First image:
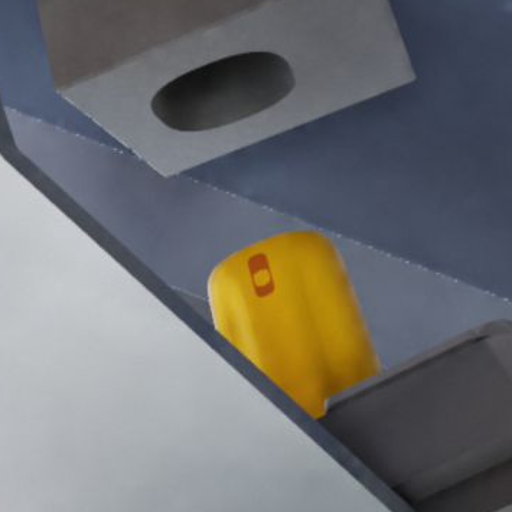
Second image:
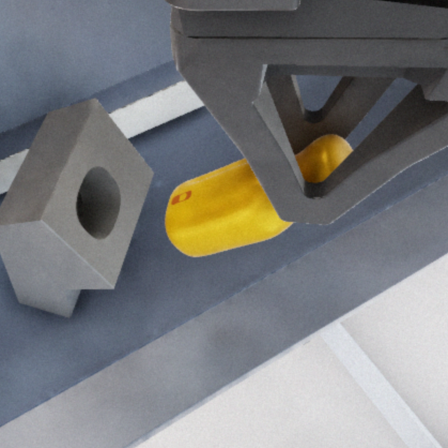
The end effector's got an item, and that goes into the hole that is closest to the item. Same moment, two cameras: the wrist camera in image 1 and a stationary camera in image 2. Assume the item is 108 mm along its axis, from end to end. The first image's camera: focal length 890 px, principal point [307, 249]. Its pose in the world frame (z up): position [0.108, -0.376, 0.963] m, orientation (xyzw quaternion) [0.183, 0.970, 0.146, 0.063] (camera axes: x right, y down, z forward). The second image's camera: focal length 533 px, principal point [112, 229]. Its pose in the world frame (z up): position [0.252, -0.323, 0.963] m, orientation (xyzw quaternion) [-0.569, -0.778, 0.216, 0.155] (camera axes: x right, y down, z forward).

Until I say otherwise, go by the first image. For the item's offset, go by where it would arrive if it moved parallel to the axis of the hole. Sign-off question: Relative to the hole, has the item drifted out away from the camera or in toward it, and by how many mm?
Out away from the camera, 14.0 mm

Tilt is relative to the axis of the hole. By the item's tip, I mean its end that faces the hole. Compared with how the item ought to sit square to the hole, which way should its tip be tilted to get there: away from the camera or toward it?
Toward it

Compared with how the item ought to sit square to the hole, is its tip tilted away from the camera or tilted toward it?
Away from the camera
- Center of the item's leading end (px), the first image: [271, 261]
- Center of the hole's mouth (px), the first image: [224, 94]
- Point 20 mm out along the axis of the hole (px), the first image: [249, 184]
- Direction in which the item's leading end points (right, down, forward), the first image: [-0.26, -0.81, 0.52]
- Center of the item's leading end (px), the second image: [182, 222]
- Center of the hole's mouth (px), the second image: [99, 202]
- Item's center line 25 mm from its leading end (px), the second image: [239, 203]
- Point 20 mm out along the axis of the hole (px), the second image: [141, 196]
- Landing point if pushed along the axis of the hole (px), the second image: [116, 229]
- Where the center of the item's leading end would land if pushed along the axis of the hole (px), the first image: [234, 126]
